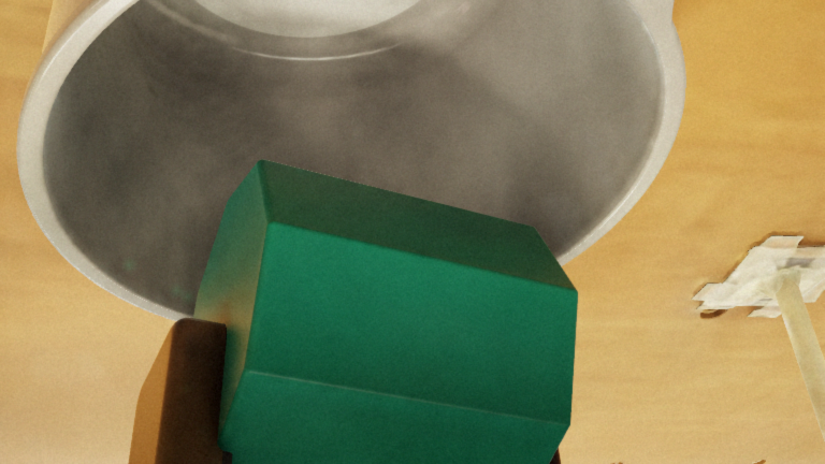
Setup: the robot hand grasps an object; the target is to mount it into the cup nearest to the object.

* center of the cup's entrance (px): [367, 177]
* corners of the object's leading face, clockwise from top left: [261, 152], [543, 223], [477, 258], [224, 200]
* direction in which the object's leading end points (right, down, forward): [0.10, -0.94, 0.33]
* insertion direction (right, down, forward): [-0.17, -0.81, 0.56]
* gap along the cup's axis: 6 mm
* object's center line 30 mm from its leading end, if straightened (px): [422, 424]
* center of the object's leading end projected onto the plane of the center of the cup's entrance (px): [375, 176]
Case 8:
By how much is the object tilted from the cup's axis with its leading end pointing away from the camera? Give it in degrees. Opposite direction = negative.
-15
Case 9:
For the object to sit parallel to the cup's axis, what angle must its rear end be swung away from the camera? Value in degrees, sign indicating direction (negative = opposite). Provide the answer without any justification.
-15
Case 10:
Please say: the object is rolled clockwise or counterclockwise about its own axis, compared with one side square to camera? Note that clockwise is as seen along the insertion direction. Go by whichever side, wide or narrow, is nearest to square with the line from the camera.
clockwise
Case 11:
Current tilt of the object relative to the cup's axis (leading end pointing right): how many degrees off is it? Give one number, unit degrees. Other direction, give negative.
16
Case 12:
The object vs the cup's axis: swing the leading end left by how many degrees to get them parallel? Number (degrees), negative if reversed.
16
